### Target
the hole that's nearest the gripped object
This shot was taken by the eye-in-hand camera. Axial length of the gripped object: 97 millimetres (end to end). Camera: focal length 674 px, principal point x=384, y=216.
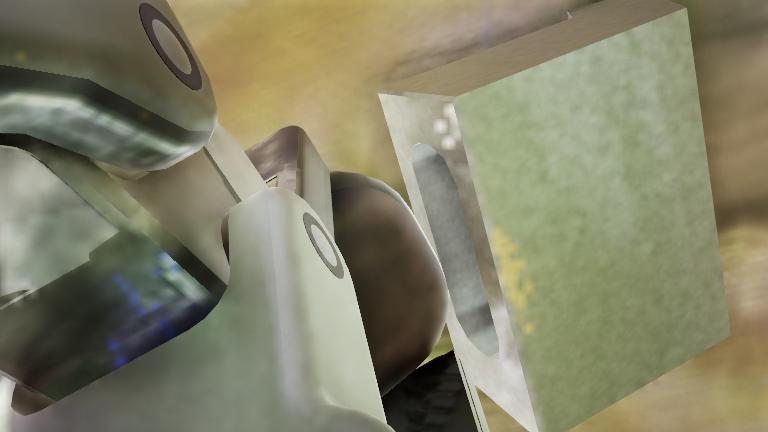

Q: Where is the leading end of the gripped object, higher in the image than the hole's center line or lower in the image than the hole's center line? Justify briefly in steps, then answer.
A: Leading end at x=419, y=229, hole at x=455, y=254
Gap along the axis ≈ 3.7 mm
Pushed straight in, it lands at x=438, y=221
Its miss has a component of 37.6 px toward the top of the picture
Scale that way ≈ 6.19 px/mm
Offset = 37.6 / 6.19 = 6.1 mm
Answer: higher
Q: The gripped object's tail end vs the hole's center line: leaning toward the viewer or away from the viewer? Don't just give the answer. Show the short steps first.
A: If it were straight, the gripped object would be seen about 71° from end-on
It's seen about 74° from end-on
Its tail end leans 74 - 71 = 3° away from the viewer, so its leading end points toward the viewer
Answer: away
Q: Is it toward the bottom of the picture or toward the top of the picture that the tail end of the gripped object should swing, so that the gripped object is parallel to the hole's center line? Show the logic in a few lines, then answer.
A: Leading end at x=419, y=229
10 mm back along its center line: x=370, y=267
If it were straight, that would be at x=364, y=254
The difference has a component of 14.3 px toward the bottom of the picture
At about 6.38 px/mm, that's 14.3 / 6.38 = 2.2 mm
Its tail end leans asin(2.2 / 10) = 13° that way, so its leading end points toward the top of the picture
Answer: up
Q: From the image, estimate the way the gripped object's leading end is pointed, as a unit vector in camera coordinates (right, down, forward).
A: [0.78, -0.58, 0.25]
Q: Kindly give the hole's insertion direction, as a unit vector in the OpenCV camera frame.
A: [0.88, -0.38, 0.28]
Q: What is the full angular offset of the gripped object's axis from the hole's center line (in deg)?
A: 13°
